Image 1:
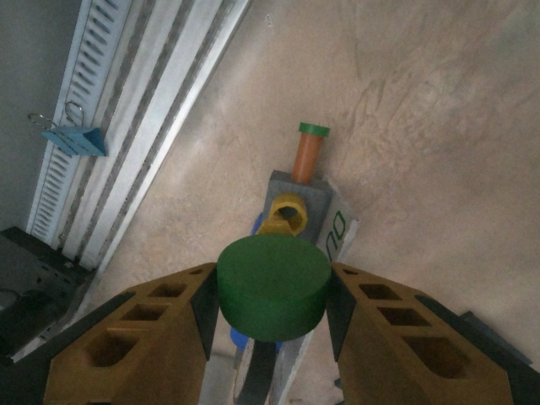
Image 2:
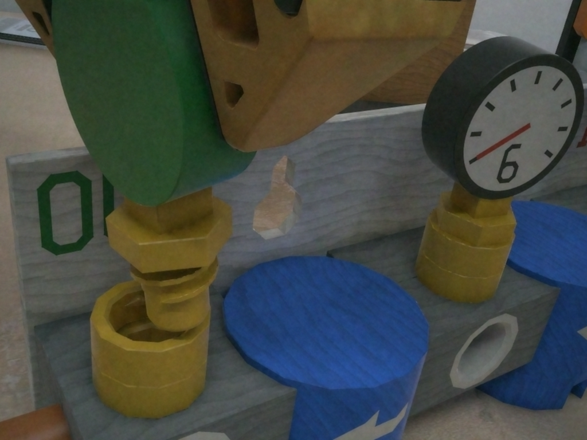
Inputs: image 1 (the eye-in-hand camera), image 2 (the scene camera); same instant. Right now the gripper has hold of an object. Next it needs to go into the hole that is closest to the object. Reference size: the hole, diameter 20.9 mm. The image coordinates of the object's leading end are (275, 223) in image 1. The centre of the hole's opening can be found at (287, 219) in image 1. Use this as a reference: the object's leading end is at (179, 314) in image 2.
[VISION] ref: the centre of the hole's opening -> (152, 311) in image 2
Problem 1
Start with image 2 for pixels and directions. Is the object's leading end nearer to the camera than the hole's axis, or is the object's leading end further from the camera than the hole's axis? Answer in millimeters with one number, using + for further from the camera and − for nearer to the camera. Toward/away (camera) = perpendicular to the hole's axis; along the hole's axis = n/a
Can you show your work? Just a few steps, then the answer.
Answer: Image 2: leading end at (179, 314), hole at (152, 311)
Image 1: leading end at (275, 223), hole at (287, 219)
Let g be the gap along the axis, d the offset away from image 2's camera, and s the offset to the right in image 2
s ≈ 6.5 mm
In image 2 it looks -0.8 mm out along the axis: 0.78 g + 0.63 d - 0.02 s = -0.8
In image 1 it looks -8.6 mm across the axis (right is positive): 0.83 d - 0.56 s = -8.6
Solving: g = 4.0 mm, d = -6.0 mm
=> -6.0
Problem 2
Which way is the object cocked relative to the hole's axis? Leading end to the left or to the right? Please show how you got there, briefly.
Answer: Leading end at (179, 314)
50 mm back along its center line: (161, 122)
If it were straight, that would be at (187, 123)
The difference has a component of 26.4 px to the left
At about 4.97 px/mm, that's 26.4 / 4.97 = 5.3 mm
Its rear end leans asin(5.3 / 50) = 6° that way, so its leading end points to the right
=> Right
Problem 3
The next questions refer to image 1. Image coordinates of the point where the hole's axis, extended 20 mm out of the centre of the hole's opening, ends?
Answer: (286, 233)
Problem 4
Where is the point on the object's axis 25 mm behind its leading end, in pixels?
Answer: (274, 239)
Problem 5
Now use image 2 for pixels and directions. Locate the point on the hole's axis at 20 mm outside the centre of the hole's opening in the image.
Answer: (153, 245)
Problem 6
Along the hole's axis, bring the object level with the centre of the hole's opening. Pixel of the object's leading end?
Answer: (178, 326)
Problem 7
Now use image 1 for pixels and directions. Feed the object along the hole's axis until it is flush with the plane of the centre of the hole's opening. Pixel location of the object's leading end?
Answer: (276, 221)
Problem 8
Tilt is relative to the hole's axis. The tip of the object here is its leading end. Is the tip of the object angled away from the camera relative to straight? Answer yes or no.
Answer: yes
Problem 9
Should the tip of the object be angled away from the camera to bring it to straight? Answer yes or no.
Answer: no
